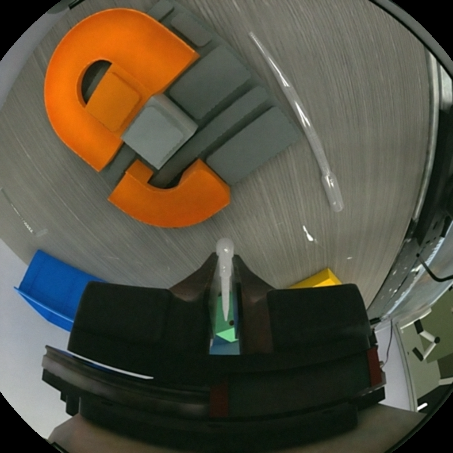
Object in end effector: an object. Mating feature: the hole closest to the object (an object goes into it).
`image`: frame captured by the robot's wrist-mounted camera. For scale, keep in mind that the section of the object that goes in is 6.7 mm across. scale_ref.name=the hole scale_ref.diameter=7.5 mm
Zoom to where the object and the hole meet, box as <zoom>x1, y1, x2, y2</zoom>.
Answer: <zoom>190, 260, 290, 360</zoom>
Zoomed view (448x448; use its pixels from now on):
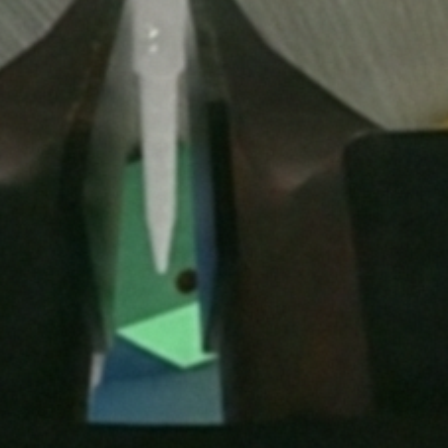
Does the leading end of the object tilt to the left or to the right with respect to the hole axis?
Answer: left
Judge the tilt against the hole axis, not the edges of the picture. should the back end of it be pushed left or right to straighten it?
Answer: left
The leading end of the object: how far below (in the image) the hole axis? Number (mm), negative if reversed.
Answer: -4.3
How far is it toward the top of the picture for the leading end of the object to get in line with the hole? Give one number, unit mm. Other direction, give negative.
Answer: -4.3
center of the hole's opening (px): [187, 281]
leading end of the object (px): [161, 268]
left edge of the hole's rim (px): [175, 283]
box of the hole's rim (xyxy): [176, 269, 199, 293]
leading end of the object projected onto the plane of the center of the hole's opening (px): [164, 271]
